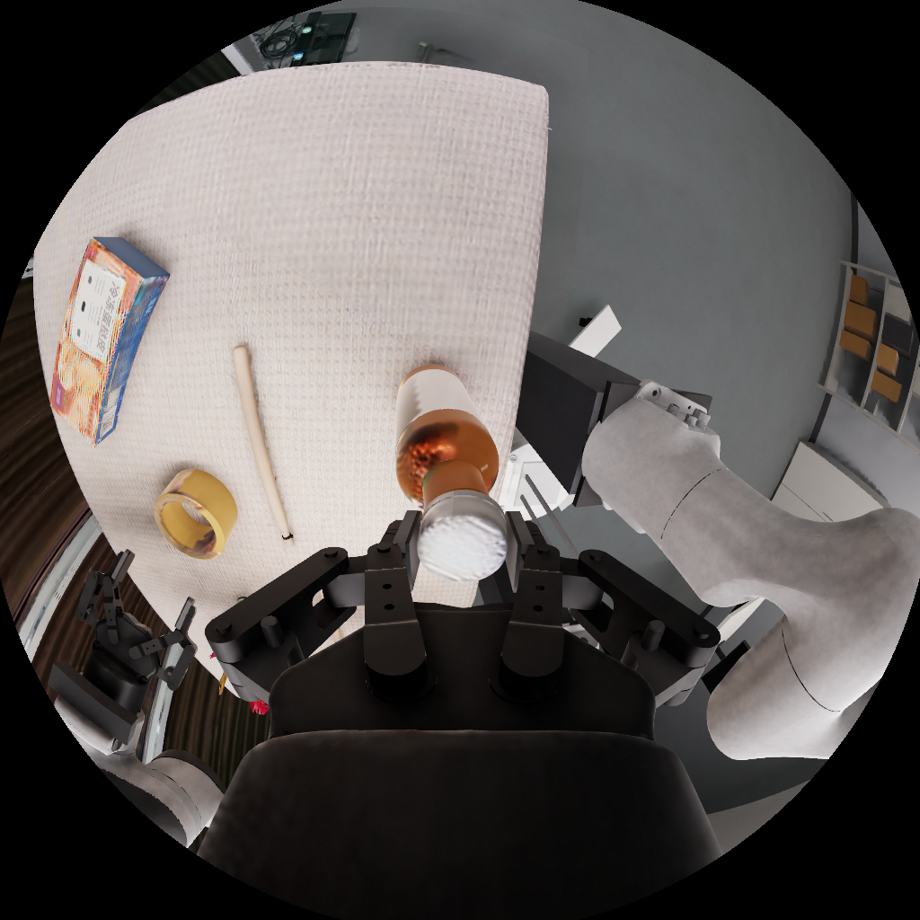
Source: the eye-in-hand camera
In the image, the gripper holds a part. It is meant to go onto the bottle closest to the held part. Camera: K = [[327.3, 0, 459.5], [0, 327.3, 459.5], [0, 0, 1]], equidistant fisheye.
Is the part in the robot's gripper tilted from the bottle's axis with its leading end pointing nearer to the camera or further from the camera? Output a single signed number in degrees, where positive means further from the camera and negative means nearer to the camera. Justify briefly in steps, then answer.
Leading end at [463, 526]
10 mm back along its center line: [463, 539]
If it were straight, that would be at [468, 540]
The difference has a component of 2.1 px nearer to the camera
At about 1.52 px/mm, that's 2.1 / 1.52 = 1.4 mm
Its back end leans asin(1.4 / 10) = 8° that way, so its leading end points further from the camera
=> 8
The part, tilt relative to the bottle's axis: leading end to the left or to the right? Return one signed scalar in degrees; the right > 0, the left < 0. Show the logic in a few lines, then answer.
Leading end at [463, 526]
10 mm back along its center line: [463, 539]
If it were straight, that would be at [468, 540]
The difference has a component of 3.9 px to the left
At about 2.21 px/mm, that's 3.9 / 2.21 = 1.8 mm
Its back end leans asin(1.8 / 10) = 10° that way, so its leading end points to the right
=> 10
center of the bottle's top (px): [460, 515]
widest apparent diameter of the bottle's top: 69 px
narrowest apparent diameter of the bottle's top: 51 px
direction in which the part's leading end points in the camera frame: [0.01, -0.43, 0.90]
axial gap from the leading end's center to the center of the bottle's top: 7.7 mm
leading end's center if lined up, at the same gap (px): [463, 526]
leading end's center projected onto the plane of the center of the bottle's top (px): [460, 515]
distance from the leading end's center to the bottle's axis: 0.0 mm
